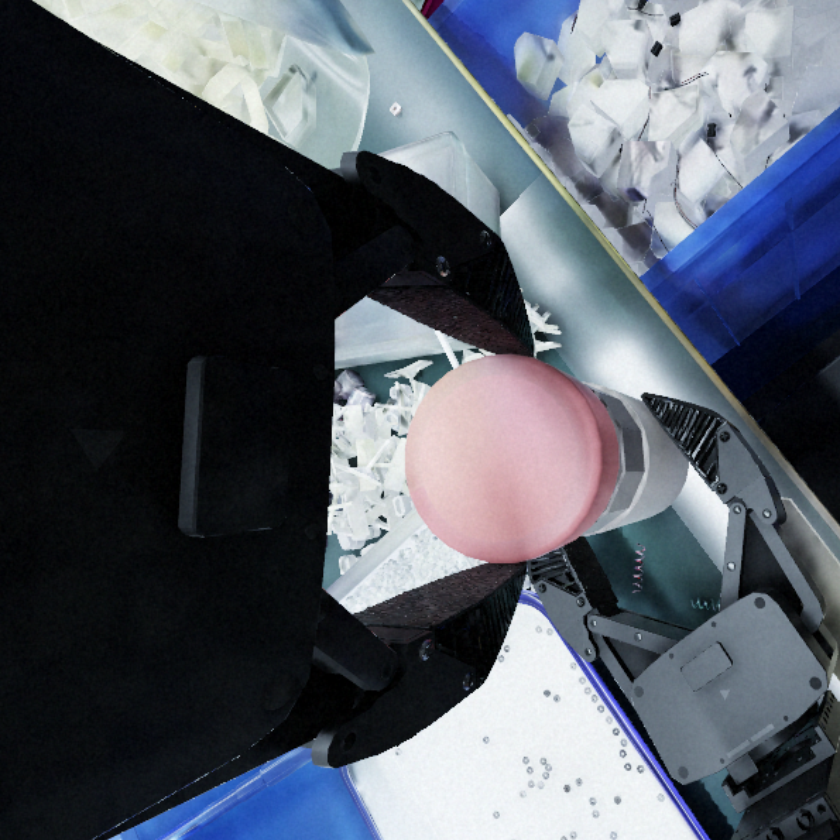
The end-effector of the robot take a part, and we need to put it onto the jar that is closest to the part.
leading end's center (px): (530, 458)
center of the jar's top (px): (549, 458)
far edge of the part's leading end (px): (444, 455)
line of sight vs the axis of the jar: 31°
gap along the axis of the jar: 0.0065 m
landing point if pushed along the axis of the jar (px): (538, 458)
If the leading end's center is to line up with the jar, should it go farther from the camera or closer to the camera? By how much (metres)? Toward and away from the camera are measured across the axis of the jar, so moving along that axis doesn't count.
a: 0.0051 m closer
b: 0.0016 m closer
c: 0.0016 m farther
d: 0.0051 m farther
a
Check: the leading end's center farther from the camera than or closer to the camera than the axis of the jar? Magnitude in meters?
farther, 0.0051 m
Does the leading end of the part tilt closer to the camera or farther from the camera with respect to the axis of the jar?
farther
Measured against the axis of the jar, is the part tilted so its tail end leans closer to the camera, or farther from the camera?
closer
